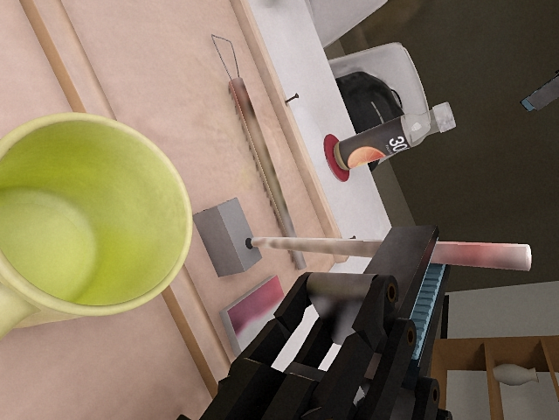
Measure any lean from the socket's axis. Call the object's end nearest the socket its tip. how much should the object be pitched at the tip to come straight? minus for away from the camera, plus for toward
+15°
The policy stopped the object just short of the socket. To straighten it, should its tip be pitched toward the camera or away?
Its tip should be pitched toward the camera.
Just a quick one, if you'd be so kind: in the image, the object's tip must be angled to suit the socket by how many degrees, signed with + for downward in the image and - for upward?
+11°
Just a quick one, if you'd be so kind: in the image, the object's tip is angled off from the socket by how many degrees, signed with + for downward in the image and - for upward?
-11°
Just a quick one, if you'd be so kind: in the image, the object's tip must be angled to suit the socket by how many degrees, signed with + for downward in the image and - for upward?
+11°
